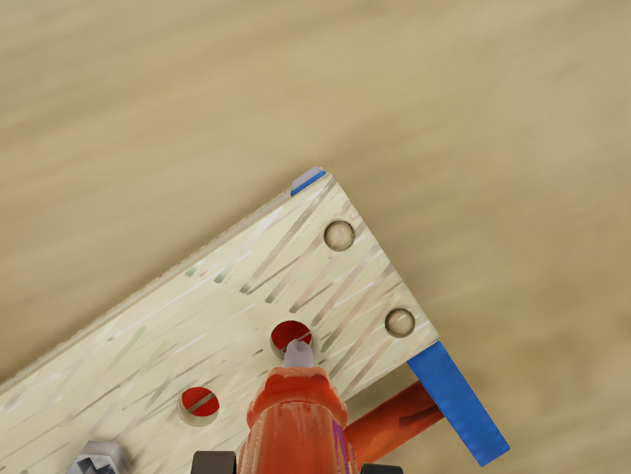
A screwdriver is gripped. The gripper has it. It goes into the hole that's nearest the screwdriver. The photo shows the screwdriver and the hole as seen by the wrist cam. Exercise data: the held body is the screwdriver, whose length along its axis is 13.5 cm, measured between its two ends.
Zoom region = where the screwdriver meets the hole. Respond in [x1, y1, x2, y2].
[220, 280, 320, 380]
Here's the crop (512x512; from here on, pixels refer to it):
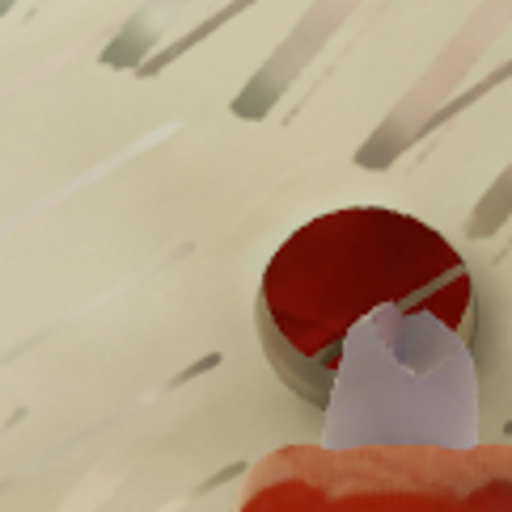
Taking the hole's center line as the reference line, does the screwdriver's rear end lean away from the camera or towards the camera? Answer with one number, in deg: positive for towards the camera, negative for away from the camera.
0
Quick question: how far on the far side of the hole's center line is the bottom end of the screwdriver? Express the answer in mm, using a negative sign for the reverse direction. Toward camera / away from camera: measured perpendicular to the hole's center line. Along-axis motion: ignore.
1.5
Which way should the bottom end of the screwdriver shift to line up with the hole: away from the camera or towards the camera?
Towards
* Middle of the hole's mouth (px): (365, 312)
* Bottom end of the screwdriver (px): (399, 334)
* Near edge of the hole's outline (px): (366, 207)
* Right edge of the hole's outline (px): (474, 313)
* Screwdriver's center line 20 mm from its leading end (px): (399, 430)
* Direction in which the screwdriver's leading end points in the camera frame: [-0.03, -0.13, 0.99]
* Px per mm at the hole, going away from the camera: 14.2
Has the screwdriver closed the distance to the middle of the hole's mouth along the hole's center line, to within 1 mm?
Yes
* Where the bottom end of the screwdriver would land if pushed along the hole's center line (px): (399, 334)
